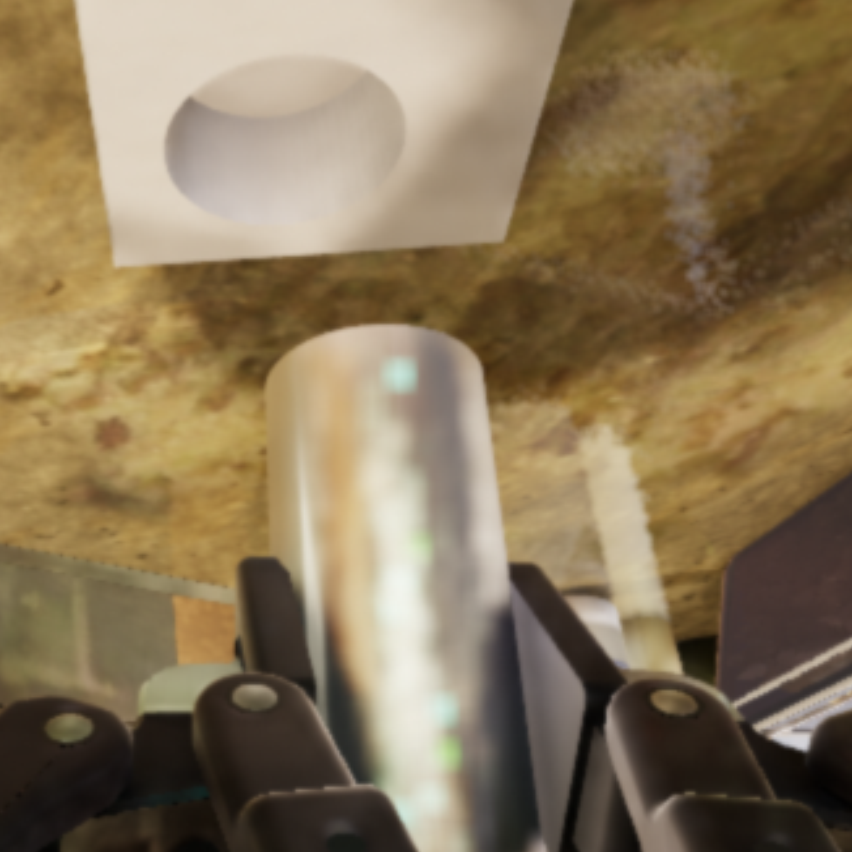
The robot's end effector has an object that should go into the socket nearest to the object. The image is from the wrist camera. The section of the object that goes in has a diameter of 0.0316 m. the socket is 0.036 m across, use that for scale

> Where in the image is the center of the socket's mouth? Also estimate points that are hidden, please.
(284, 147)

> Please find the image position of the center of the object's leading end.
(372, 381)

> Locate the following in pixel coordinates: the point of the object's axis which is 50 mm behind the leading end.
(398, 719)

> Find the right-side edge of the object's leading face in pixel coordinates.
(482, 371)

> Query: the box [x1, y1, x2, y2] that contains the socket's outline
[163, 54, 406, 225]

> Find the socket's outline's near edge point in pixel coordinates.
(270, 56)

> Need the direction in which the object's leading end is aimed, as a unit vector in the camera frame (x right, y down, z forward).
[0.00, -0.88, 0.47]

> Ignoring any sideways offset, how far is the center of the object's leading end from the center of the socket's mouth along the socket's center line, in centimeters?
3.24 cm

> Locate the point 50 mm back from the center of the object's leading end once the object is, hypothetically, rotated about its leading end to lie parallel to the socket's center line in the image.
(420, 717)

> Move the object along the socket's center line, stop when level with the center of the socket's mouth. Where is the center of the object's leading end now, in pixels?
(347, 207)

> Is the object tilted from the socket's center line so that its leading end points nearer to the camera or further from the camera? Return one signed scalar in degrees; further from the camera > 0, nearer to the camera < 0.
-0.2

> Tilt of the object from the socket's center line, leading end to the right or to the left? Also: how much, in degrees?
Right, 3.0°

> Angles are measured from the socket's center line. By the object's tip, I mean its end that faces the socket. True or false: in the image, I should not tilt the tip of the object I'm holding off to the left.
False

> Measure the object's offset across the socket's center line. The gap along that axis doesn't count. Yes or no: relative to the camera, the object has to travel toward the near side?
Yes

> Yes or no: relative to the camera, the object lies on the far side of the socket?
Yes

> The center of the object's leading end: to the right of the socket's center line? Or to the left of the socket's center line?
Right
